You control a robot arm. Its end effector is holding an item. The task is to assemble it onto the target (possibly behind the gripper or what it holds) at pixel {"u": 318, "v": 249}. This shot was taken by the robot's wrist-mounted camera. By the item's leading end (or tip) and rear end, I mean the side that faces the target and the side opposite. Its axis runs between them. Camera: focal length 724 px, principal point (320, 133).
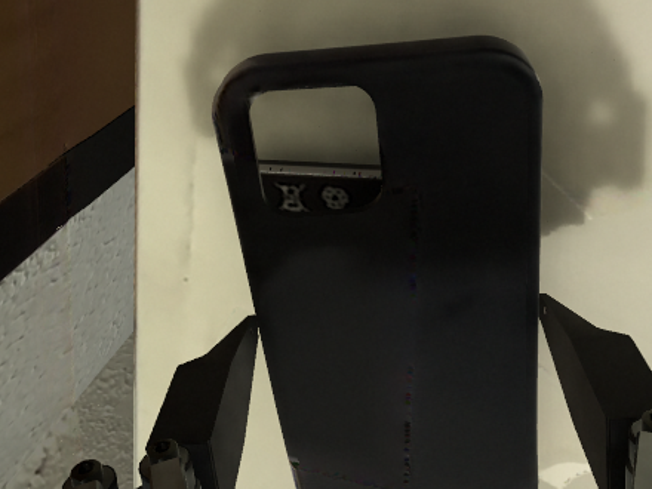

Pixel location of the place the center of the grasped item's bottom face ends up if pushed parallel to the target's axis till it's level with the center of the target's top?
(409, 270)
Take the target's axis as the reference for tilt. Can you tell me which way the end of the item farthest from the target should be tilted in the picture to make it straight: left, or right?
Left
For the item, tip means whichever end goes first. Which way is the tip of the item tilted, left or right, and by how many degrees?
Left, 16 degrees
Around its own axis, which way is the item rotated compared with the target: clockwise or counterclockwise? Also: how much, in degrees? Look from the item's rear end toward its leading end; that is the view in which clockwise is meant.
0°
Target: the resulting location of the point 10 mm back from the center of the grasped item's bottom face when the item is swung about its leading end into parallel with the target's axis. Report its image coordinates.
(387, 329)
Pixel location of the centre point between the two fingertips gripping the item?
(396, 310)
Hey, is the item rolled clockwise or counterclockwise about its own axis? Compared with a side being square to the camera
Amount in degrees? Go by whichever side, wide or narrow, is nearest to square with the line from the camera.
counterclockwise, 2°
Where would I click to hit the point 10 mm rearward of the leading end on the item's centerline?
(397, 331)
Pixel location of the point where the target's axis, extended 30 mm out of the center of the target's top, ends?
(282, 309)
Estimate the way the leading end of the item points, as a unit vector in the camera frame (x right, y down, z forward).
[0.05, -0.48, 0.87]
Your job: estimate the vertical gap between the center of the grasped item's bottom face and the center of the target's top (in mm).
16.9 mm
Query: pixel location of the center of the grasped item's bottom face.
(396, 305)
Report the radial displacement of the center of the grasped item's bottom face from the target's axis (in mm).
28.6 mm
